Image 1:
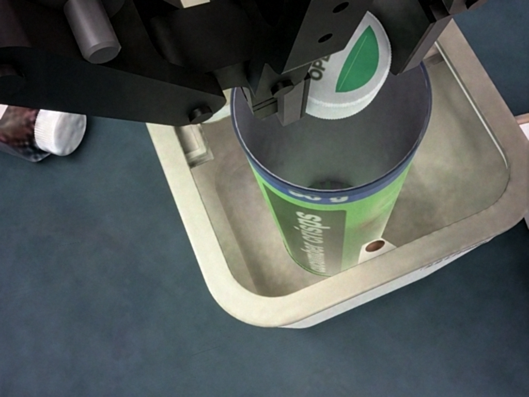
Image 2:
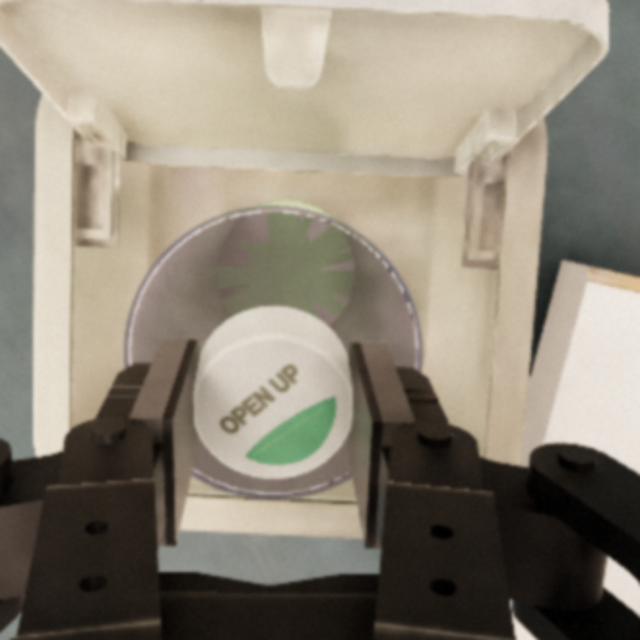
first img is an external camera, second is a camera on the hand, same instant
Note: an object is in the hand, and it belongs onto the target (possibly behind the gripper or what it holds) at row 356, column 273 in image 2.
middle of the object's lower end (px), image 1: x=331, y=68
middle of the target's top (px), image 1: x=328, y=96
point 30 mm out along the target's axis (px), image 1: x=328, y=47
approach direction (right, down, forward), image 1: [0.12, 0.27, 0.95]
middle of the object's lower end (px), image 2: x=273, y=377
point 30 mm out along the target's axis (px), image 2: x=268, y=389
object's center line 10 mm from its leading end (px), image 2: x=273, y=400
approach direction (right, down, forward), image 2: [0.01, -0.12, 0.99]
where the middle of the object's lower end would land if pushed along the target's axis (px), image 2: x=276, y=358
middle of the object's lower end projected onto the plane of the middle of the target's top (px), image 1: x=331, y=96
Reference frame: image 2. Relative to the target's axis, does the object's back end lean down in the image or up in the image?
down
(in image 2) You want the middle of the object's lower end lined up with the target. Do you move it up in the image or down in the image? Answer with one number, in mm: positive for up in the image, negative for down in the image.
0.5
